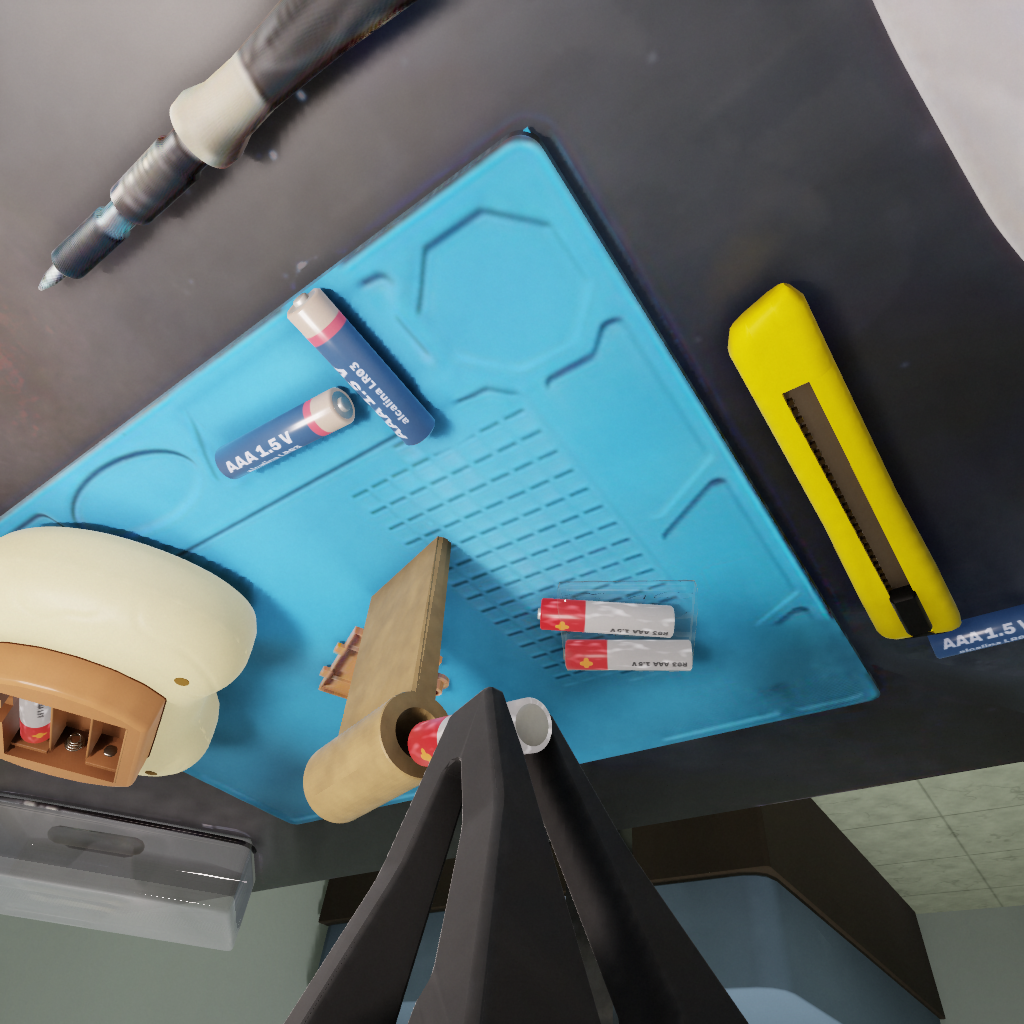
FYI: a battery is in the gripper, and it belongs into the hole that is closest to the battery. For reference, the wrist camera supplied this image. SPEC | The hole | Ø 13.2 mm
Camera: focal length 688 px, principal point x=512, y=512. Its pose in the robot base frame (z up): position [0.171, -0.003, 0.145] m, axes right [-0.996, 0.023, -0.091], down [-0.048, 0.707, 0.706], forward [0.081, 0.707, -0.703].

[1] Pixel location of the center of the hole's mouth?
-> x=418, y=733
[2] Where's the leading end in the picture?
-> x=424, y=744
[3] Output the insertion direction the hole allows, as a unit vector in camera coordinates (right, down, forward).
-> [-0.61, 0.52, 0.60]
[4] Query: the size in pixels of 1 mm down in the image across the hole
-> 4.1
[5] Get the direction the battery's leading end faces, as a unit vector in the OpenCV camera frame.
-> [-0.57, 0.34, 0.75]
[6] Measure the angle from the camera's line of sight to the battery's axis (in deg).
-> 29
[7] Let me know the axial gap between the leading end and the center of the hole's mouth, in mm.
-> 3.3
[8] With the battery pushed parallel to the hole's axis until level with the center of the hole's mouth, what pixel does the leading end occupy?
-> x=416, y=748
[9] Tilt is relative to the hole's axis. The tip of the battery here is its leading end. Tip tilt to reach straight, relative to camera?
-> 10° toward the camera.
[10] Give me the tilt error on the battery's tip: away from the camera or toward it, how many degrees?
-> Away from the camera, 10°
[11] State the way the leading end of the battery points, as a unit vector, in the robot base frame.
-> [0.61, 0.75, -0.23]
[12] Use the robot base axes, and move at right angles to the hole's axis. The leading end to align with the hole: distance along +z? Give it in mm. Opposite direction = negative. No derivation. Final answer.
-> -3.8
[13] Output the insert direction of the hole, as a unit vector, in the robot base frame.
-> [0.63, 0.78, 0.00]
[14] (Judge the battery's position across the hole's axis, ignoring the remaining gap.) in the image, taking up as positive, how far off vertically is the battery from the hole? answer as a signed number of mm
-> -2.8 mm
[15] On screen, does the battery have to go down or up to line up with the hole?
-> Up
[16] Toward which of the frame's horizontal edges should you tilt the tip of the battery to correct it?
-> Toward the bottom edge
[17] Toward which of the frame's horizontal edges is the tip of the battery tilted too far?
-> Toward the top edge
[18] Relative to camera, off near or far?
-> Near
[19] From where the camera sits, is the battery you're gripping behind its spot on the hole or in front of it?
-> In front
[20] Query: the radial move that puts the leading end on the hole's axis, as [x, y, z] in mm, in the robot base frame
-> [0.2, -0.2, -3.8]
